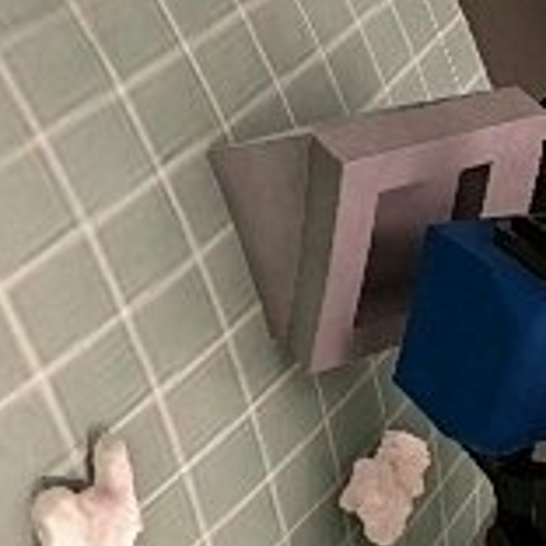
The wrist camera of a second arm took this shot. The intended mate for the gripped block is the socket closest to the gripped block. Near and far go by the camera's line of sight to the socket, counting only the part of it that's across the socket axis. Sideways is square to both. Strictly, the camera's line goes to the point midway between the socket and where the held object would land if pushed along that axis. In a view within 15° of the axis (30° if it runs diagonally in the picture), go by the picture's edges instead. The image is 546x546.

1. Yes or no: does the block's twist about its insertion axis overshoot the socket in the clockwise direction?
Yes

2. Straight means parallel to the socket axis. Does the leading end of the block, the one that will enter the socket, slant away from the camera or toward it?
away

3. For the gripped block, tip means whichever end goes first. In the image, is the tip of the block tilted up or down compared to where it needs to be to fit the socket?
down
